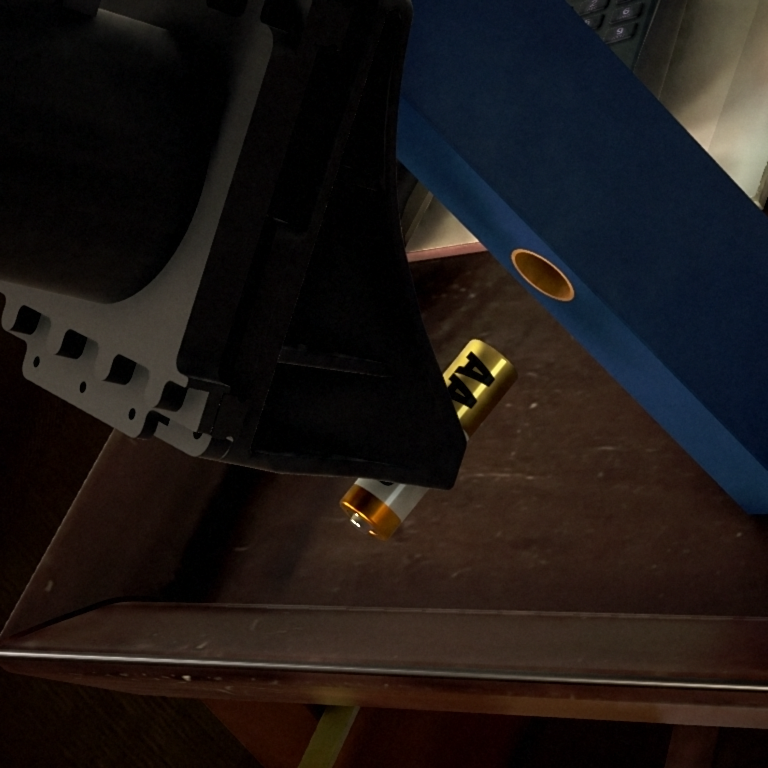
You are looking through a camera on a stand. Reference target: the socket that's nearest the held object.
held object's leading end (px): x=495, y=357
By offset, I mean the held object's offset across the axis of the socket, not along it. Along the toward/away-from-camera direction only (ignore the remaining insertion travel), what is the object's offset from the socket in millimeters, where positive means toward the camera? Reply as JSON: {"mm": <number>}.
{"mm": 1.3}
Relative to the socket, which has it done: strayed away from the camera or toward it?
toward
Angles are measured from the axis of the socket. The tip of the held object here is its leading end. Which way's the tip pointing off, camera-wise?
Toward the camera.
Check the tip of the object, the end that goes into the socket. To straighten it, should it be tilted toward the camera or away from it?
Away from it
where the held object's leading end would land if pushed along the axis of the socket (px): x=554, y=281
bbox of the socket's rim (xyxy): [515, 252, 570, 297]
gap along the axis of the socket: 23.7 mm
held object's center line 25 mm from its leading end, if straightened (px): x=432, y=440
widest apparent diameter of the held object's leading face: 61 px
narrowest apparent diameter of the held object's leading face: 14 px
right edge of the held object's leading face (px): x=519, y=376
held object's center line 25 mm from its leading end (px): x=427, y=441
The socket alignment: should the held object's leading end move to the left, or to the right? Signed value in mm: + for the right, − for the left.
-3.0
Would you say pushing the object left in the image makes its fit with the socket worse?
No
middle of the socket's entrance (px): x=542, y=275
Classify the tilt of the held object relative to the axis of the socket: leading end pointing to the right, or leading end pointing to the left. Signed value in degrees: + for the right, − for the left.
+1
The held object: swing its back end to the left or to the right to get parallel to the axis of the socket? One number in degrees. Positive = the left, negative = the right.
-1
